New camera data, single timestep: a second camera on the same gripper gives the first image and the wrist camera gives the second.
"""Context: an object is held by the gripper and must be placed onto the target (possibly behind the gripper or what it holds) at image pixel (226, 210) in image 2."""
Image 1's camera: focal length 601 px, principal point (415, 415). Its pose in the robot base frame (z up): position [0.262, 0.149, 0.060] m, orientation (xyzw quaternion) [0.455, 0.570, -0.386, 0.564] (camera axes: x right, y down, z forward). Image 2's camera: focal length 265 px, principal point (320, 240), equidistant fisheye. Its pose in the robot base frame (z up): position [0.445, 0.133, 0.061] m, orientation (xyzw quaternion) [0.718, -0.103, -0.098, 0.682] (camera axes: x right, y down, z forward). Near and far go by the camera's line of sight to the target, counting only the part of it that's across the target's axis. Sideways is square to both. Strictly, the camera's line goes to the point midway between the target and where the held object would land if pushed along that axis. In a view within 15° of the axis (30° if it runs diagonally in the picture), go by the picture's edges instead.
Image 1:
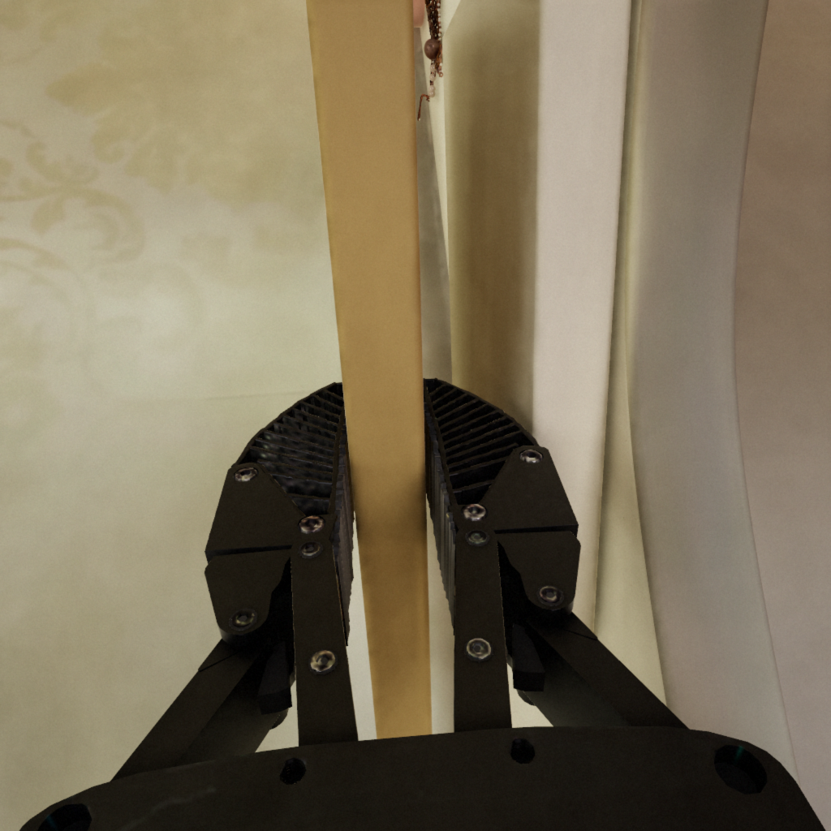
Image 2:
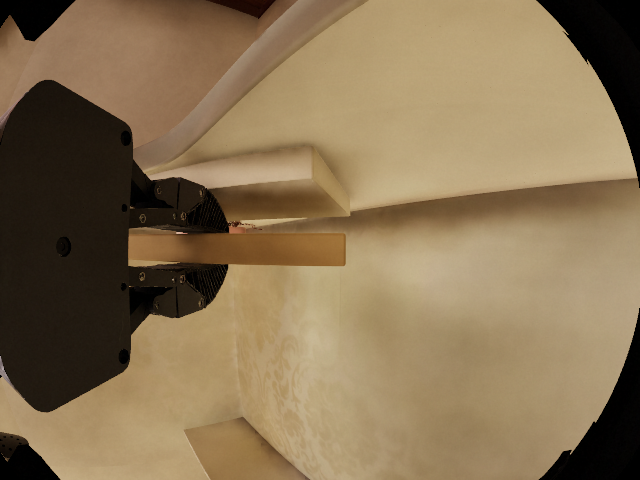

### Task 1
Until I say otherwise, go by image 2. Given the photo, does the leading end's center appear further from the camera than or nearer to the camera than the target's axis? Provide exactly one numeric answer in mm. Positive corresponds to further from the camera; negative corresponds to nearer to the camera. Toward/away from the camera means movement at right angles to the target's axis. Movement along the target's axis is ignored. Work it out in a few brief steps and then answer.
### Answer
Image 2: leading end at (227, 238), target at (226, 210)
Image 1: leading end at (407, 356), target at (477, 315)
Let g be the gap along the axis, d the offset away from image 2's camera, and s the offset to the right in image 2
s ≈ 2.0 mm
In image 2 it looks 24.7 mm out along the axis: 0.99 g + 0.16 d = 24.7
In image 1 it looks 12.8 mm across the axis (down is positive): -0.7 d + 0.71 s = 12.8
Solving: g = 27.6 mm, d = -16.3 mm
So: -16.3
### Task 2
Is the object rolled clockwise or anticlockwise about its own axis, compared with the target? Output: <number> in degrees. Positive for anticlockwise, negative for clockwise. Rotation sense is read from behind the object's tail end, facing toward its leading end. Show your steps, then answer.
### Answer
Across its leading end, its midline runs from (143, 238) to (344, 238)
Matched to the target, that would run from (154, 238) to (343, 237)
So it's rolled about 9° clockwise
So: -9
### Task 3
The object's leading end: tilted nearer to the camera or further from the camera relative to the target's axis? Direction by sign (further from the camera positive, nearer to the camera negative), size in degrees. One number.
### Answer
-1
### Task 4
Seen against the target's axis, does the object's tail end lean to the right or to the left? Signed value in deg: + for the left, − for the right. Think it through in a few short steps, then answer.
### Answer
Leading end at (227, 238)
10 mm back along its center line: (227, 249)
If it were straight, that would be at (227, 249)
The difference has a component of 0.0 px to the right
At about 1.11 px/mm, that's 0.0 / 1.11 = 0.0 mm
Its tail end leans asin(0.0 / 10) = 0° that way
So: 0
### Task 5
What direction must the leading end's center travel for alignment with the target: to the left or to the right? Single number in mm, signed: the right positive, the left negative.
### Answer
-2.0
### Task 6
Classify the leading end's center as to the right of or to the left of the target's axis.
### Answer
right
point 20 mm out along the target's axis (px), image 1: (423, 318)
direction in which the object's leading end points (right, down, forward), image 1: [1.00, -0.06, 0.05]
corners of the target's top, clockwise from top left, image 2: (100, 208), (313, 178), (350, 216), (194, 223)
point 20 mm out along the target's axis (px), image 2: (225, 231)
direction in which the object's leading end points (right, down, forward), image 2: [0.00, -1.00, 0.03]
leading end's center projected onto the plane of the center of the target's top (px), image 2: (228, 207)
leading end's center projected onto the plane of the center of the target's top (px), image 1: (484, 351)
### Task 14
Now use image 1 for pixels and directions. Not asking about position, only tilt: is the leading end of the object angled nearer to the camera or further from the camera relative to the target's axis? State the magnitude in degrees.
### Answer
nearer, 1 deg
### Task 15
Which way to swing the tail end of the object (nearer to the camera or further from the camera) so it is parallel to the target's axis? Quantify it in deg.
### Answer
nearer, 1 deg
